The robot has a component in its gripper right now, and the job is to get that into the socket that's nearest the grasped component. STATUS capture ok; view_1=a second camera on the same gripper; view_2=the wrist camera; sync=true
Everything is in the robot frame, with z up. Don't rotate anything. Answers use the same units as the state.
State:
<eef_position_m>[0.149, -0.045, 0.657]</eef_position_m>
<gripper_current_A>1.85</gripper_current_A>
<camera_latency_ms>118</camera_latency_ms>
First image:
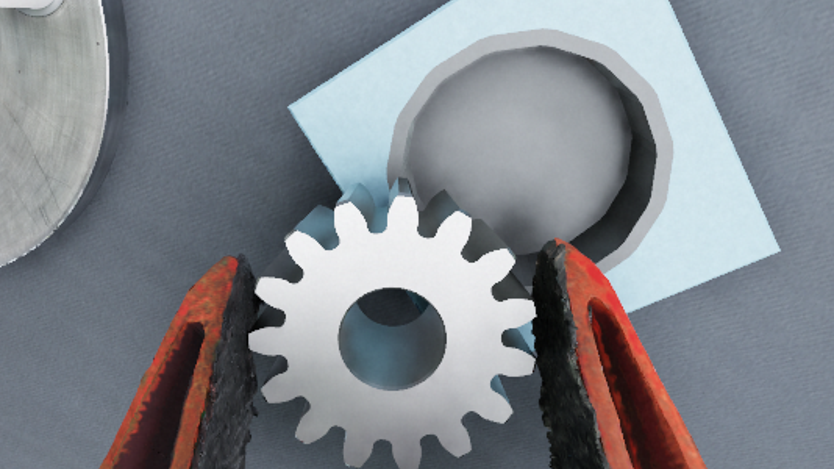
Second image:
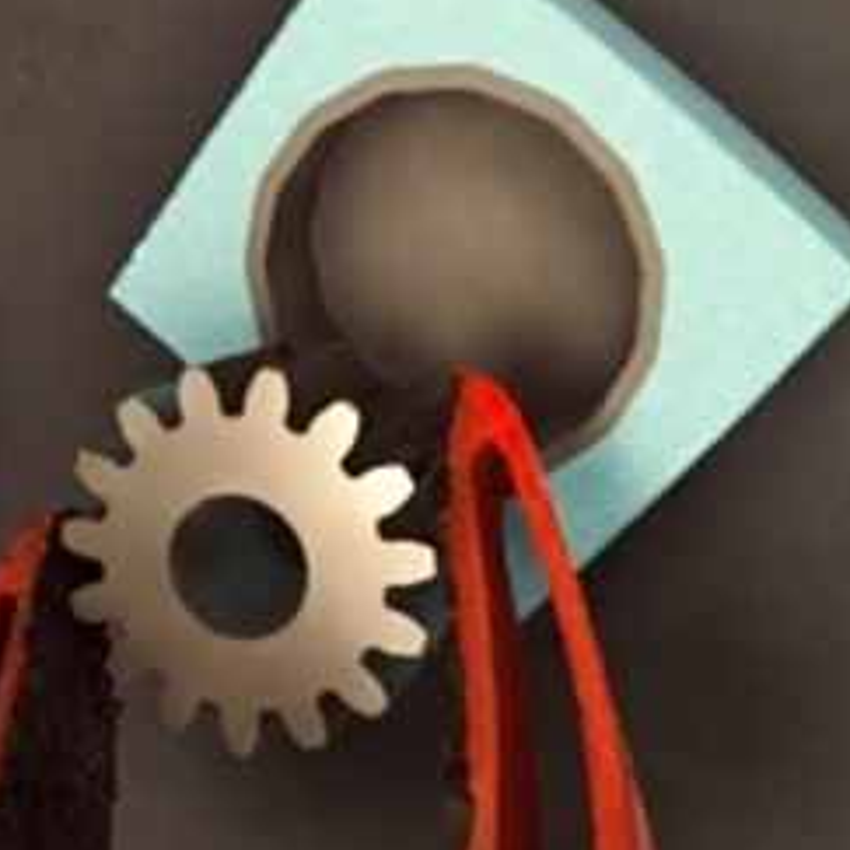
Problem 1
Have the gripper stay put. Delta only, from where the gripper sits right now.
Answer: [0.000, 0.000, 0.000]
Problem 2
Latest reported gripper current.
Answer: 1.85 A
